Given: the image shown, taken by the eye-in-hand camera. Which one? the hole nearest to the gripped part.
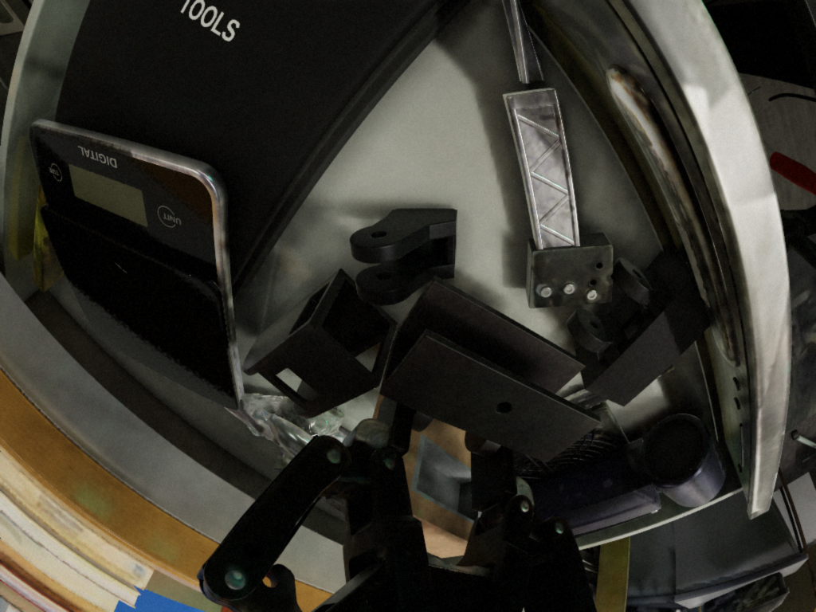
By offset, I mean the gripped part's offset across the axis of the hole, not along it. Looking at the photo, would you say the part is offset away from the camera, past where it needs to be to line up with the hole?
No
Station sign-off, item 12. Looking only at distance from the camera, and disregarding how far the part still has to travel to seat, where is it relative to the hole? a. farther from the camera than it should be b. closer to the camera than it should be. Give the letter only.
b
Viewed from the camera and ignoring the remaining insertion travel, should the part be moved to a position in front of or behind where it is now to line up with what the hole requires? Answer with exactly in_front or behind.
behind
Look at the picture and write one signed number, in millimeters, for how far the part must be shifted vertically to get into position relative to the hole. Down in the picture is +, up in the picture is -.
+24.9 mm
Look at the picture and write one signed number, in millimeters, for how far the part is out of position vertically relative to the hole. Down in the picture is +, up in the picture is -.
-24.9 mm
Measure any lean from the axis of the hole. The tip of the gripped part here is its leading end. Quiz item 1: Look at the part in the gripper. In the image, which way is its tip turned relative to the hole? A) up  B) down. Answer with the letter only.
B
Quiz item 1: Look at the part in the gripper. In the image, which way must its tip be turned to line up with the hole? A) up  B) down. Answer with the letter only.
A
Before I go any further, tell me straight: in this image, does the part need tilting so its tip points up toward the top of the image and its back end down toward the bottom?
Yes
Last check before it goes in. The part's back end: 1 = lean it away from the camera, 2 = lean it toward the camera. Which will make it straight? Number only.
1
